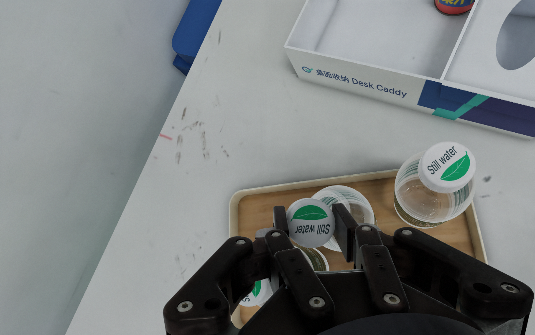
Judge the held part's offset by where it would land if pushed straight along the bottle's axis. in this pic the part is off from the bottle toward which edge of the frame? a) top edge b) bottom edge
b

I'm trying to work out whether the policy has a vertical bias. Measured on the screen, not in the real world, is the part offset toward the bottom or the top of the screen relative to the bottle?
Bottom

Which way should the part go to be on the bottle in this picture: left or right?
right

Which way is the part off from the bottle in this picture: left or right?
left

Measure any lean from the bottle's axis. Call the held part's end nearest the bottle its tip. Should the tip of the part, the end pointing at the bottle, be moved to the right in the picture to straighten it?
Yes

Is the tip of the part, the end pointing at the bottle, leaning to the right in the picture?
No

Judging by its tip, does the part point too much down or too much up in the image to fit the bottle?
up

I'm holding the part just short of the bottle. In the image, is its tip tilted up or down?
Up

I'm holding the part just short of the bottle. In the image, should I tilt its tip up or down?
Down
